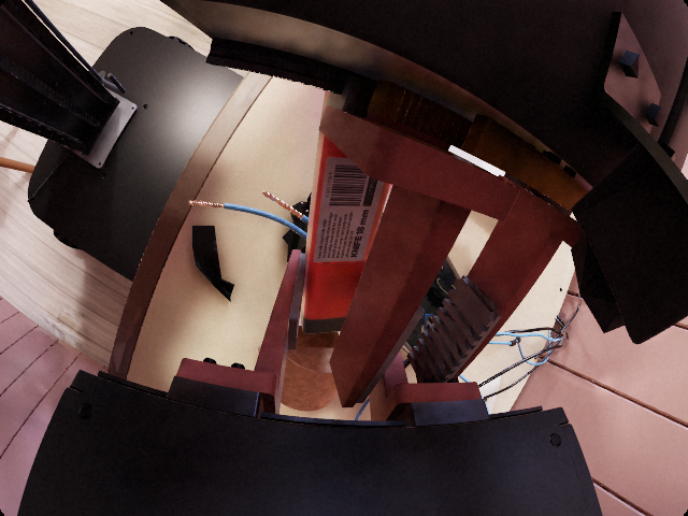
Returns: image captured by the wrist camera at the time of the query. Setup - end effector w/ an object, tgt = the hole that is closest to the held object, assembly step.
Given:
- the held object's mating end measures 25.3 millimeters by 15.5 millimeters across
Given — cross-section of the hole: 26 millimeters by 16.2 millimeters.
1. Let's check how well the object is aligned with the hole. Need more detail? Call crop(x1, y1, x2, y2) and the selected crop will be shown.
crop(180, 120, 410, 350)
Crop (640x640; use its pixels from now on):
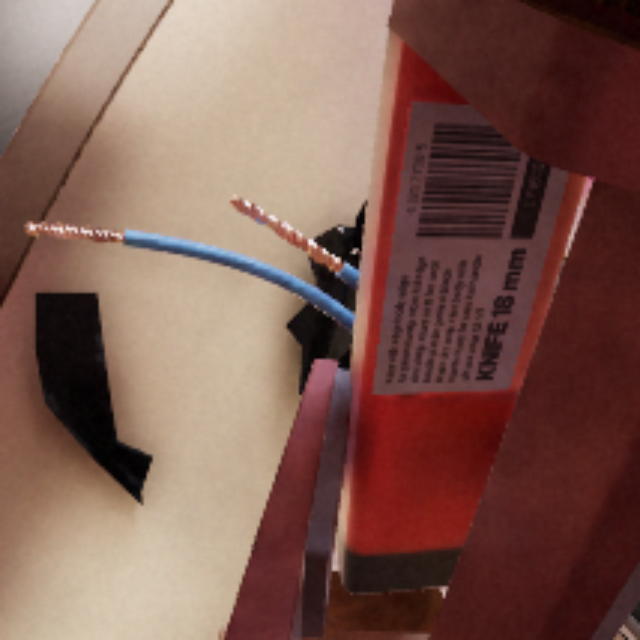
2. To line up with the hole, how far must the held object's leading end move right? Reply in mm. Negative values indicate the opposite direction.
0.8
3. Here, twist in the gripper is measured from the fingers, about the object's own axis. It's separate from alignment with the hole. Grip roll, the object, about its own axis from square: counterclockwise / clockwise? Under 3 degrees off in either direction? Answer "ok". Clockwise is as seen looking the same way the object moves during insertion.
Counterclockwise
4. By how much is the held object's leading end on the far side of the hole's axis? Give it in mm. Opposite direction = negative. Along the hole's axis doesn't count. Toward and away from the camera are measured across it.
1.6
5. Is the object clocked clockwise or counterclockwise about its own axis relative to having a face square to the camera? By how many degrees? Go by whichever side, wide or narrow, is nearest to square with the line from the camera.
Counterclockwise, 19 degrees
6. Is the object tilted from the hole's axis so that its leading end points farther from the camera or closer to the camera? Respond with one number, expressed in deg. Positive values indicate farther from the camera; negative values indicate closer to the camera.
15
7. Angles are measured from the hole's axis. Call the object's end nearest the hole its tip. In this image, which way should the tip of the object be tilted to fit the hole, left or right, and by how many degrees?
Left, 6 degrees
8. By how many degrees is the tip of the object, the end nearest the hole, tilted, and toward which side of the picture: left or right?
6° to the right
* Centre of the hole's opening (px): (387, 602)
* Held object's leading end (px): (399, 564)
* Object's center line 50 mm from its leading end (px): (435, 384)
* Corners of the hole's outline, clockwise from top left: (322, 569), (437, 577), (454, 634), (331, 628)
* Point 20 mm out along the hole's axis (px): (416, 533)
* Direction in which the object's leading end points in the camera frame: [-0.16, 0.72, 0.67]
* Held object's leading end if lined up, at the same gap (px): (400, 570)
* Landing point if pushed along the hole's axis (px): (386, 595)
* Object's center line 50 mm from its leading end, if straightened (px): (484, 354)
